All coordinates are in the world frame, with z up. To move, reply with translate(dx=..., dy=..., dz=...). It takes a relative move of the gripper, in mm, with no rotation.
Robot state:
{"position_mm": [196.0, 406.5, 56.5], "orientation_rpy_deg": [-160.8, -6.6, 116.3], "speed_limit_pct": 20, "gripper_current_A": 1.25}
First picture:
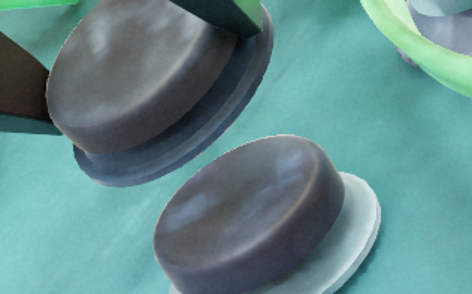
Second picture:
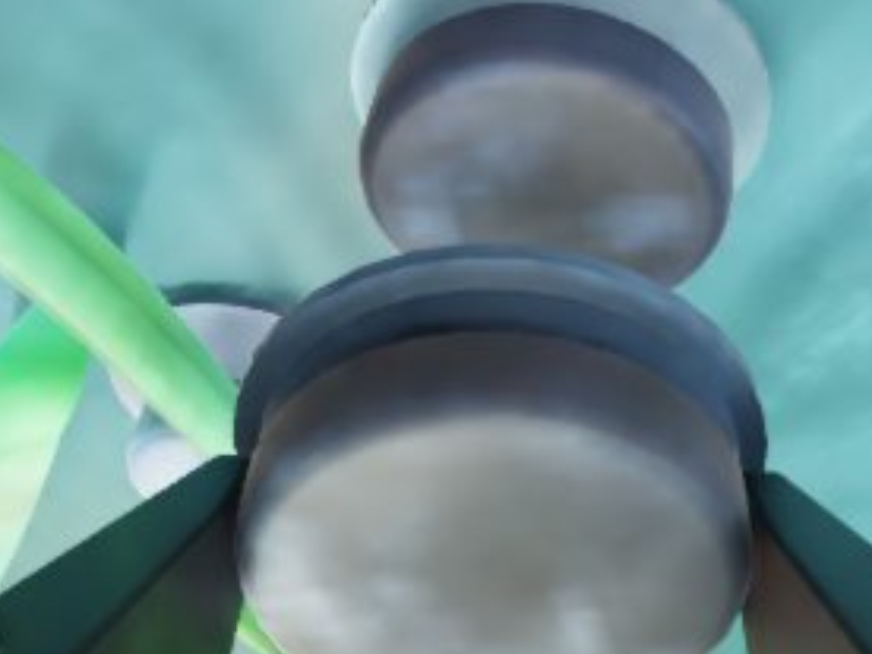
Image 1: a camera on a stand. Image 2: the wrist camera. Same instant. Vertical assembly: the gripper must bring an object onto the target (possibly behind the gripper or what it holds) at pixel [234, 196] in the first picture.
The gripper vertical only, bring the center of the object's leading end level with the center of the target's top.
translate(dx=0.0, dy=0.0, dz=-29.1)

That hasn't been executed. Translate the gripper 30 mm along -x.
translate(dx=-30.0, dy=0.0, dz=0.0)
